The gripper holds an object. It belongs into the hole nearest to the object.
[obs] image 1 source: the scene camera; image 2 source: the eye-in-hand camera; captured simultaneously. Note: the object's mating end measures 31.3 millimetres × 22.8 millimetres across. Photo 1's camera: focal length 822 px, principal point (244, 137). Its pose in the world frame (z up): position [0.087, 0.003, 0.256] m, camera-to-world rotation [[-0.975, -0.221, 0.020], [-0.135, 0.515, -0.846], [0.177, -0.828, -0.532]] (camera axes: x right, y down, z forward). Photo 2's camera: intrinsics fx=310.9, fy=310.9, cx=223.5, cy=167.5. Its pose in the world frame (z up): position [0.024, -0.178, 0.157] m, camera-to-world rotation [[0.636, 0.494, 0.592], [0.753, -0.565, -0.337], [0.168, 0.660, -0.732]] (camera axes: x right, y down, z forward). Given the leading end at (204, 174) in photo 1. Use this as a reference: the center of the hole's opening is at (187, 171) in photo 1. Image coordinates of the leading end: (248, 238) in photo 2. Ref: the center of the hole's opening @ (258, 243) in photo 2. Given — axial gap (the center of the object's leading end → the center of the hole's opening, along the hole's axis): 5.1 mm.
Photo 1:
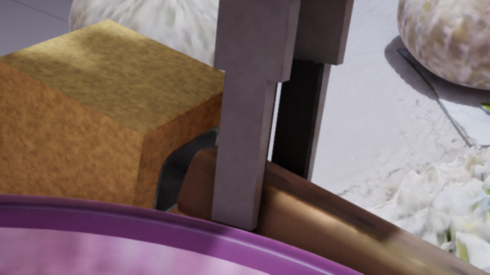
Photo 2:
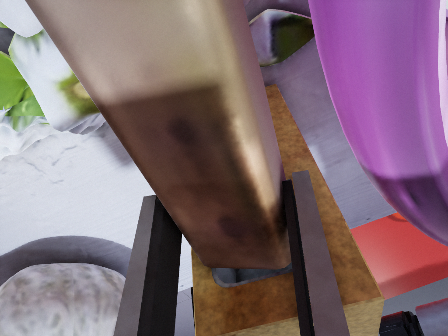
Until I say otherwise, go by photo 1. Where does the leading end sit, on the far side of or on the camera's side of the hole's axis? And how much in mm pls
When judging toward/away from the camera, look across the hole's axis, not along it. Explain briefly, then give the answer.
Photo 1: leading end at (204, 174), hole at (187, 171)
Photo 2: leading end at (248, 238), hole at (258, 243)
Let g be the gap along the axis, d the offset away from photo 1's camera, and s the offset downward in photo 1
s ≈ -1.8 mm
In photo 1 it looks 5.4 mm out along the axis: 0.92 g + 0.4 d = 5.4
In photo 2 it looks -2.5 mm across the axis (right is positive): -0.73 d + 0.69 s = -2.5
Solving: g = 5.1 mm, d = 1.7 mm
=> 1.7 mm to the far side
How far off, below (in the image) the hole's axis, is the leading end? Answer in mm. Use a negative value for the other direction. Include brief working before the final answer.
Leading end at (204, 174), hole at (187, 171)
Gap along the axis ≈ 5.1 mm
Pushed straight in, it lands at (191, 167)
Its miss has a component of 5.4 px up in the image
Scale that way ≈ 3.01 px/mm
Offset = 5.4 / 3.01 = 1.8 mm
=> -1.8
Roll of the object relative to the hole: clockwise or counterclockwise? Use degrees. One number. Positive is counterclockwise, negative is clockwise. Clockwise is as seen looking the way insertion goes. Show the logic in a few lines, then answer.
Across its leading end, its midline runs from (192, 204) to (215, 143)
Matched to the hole, that would run from (197, 201) to (210, 145)
So it's rolled about 17° clockwise
=> -17
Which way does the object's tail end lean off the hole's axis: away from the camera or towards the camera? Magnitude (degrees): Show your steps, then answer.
If it were straight, the object would be seen about 68° from end-on
It's seen about 68° from end-on
Its tail end leans 68 - 68 = 0°
=> 0 degrees
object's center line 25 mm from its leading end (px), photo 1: (268, 207)
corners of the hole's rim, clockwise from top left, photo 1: (164, 159), (219, 125), (206, 181), (153, 219)
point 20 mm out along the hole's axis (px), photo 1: (237, 197)
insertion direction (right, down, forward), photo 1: [-0.84, -0.41, 0.36]
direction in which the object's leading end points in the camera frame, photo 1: [-0.84, -0.42, 0.34]
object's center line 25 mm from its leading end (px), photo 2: (226, 191)
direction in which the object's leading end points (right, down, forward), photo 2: [0.29, 0.69, 0.67]
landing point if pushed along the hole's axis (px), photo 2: (251, 246)
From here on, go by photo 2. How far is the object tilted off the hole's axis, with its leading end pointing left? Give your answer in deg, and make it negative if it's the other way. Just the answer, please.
-1
